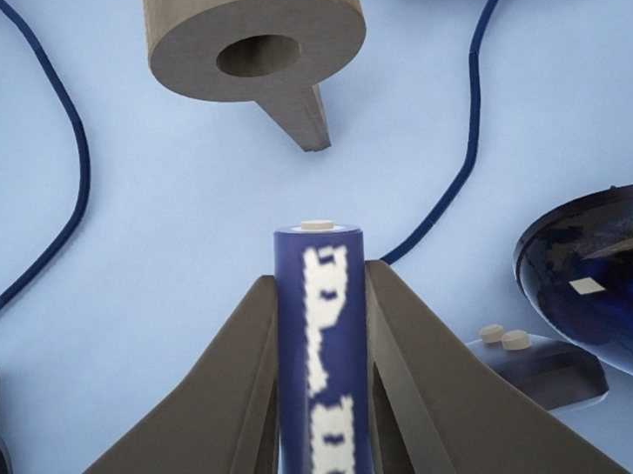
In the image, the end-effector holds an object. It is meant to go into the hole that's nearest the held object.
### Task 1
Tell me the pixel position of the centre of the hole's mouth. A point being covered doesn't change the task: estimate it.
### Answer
(259, 57)
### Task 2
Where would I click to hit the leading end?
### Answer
(317, 221)
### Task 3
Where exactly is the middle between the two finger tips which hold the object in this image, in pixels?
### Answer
(320, 298)
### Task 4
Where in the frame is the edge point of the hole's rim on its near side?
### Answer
(254, 35)
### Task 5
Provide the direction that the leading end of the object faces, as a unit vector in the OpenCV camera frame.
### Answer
[-0.04, -1.00, 0.05]
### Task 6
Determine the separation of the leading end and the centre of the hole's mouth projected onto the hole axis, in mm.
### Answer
30 mm
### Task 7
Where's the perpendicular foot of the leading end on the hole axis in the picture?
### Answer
(289, 228)
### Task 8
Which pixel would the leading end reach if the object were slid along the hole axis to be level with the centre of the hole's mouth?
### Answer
(283, 49)
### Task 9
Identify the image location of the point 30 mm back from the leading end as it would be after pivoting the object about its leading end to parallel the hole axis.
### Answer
(358, 435)
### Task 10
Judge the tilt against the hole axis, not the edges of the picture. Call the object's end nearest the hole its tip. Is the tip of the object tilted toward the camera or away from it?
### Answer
toward
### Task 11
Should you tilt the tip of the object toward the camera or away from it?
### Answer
away
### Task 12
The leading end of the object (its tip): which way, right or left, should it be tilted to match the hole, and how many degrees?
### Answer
Left, 8°
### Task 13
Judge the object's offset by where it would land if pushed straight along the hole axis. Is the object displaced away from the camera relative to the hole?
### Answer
No
